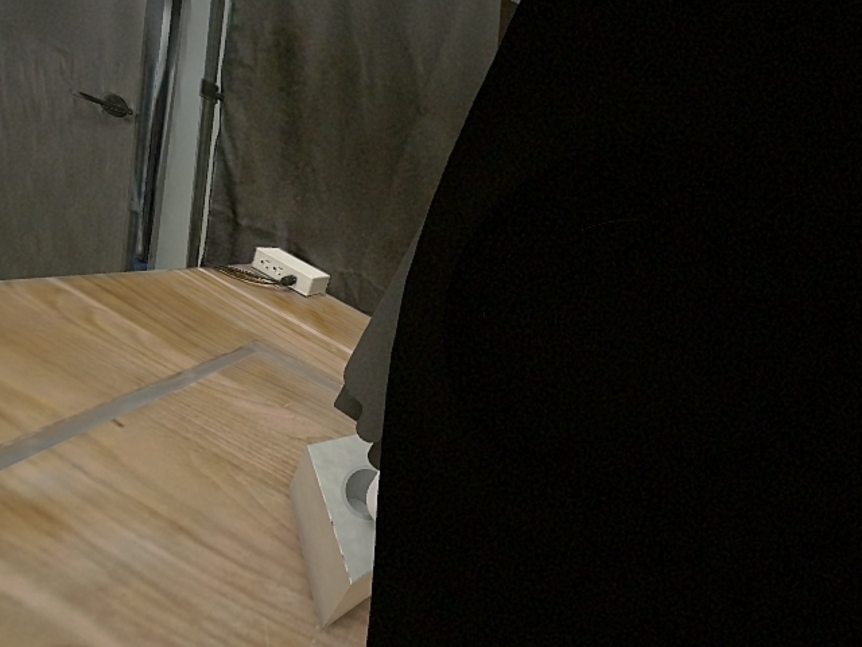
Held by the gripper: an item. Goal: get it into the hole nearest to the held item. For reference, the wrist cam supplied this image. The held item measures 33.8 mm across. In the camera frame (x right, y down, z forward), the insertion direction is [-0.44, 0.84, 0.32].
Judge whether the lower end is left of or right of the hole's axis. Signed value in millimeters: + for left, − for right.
-16.5

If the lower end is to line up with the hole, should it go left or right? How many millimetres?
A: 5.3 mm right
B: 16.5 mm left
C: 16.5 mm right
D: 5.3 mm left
B

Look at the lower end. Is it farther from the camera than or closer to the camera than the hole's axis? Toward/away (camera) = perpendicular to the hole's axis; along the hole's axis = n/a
Closer

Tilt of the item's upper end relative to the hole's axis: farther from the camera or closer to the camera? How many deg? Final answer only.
6° closer

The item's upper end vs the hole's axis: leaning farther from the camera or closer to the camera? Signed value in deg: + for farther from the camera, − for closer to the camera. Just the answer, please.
-6
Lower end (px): (389, 500)
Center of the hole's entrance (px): (368, 490)
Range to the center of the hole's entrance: 24.4 cm
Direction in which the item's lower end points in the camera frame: [-0.44, 0.79, 0.42]
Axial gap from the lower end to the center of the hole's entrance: 16.1 mm
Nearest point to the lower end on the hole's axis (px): (376, 476)
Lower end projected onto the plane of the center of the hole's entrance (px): (380, 514)
